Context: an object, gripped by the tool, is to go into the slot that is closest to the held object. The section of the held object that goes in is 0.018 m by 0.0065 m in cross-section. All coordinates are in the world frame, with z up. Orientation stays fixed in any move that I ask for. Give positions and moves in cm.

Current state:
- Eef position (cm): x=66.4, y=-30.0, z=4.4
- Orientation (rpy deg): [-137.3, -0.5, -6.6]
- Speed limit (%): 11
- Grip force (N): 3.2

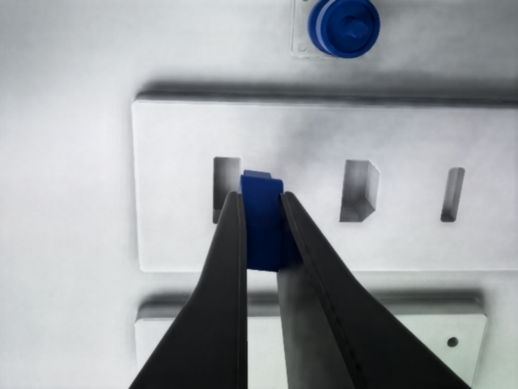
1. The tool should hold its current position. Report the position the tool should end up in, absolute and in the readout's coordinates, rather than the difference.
x=66.4, y=-30.0, z=4.4
